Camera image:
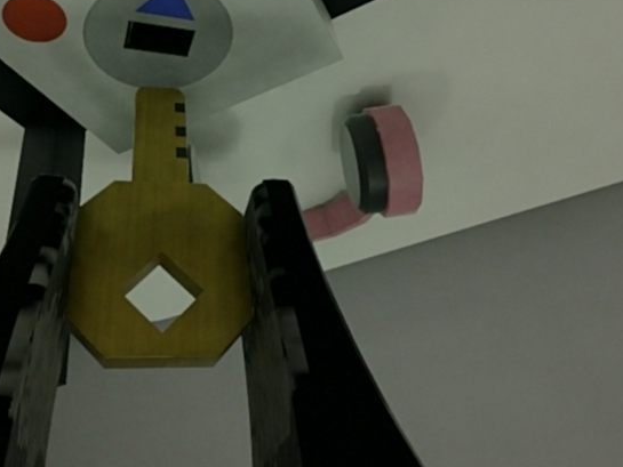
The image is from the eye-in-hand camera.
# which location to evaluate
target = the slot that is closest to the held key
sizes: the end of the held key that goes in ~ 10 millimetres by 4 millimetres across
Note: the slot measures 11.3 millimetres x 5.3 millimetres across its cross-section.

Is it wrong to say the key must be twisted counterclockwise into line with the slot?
Yes

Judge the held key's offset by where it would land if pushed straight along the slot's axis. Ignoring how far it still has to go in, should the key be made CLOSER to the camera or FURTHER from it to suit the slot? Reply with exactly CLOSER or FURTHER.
CLOSER

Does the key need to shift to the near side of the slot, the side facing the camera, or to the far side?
near
